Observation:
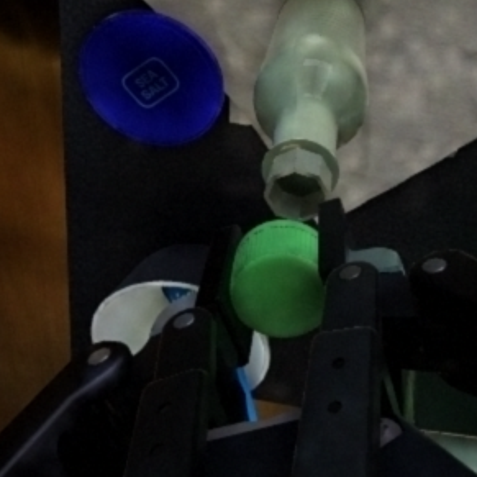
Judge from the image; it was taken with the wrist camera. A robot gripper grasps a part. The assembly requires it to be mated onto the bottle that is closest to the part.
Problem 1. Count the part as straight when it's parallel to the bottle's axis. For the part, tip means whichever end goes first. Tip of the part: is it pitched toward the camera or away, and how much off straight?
Away, 10.9°
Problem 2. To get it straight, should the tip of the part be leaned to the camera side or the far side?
Lean it 10.9° to the camera side.
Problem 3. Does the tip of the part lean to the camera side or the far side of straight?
It leans to the far side, by 10.9°.
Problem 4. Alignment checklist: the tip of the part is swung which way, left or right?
left
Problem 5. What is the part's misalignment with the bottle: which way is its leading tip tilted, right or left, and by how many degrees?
Left, 4.0 degrees
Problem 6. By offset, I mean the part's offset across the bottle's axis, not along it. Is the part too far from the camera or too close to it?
Too close to the camera, by 3 mm.
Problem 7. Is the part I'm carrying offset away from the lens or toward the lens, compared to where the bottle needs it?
It's offset toward the lens.
